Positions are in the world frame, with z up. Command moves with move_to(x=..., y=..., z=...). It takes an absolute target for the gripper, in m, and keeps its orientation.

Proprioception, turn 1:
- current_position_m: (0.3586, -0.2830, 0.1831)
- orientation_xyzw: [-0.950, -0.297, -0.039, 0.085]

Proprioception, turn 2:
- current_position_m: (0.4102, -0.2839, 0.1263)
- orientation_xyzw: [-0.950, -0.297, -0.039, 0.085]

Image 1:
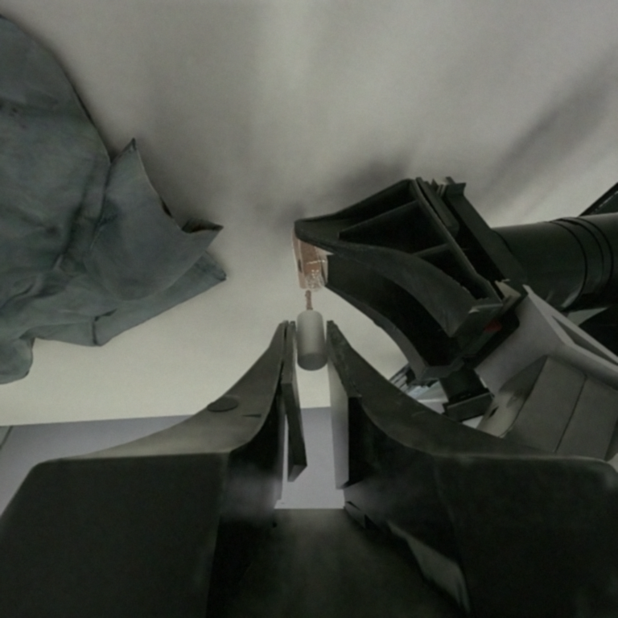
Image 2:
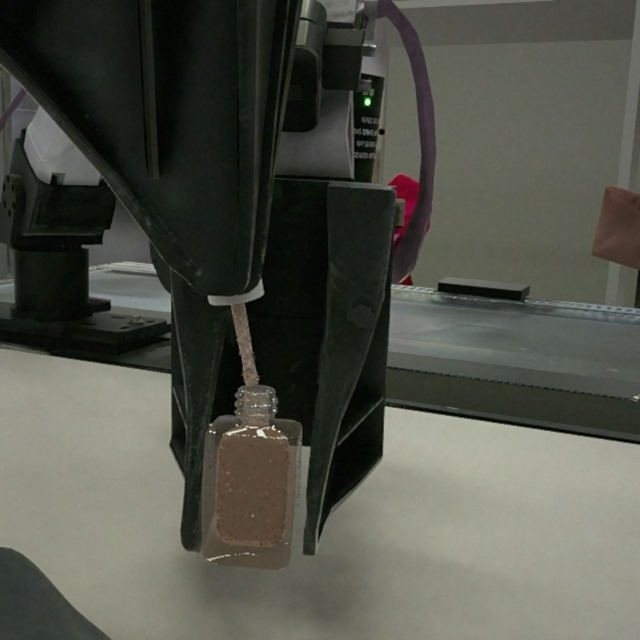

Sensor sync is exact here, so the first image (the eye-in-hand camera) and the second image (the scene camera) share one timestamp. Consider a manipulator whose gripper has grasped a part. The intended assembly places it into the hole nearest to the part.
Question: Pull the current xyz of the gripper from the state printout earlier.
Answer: (0.4102, -0.2839, 0.1263)
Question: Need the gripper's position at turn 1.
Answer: (0.3586, -0.2830, 0.1831)
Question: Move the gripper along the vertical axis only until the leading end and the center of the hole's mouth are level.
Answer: move_to(x=0.4102, y=-0.2839, z=0.1238)
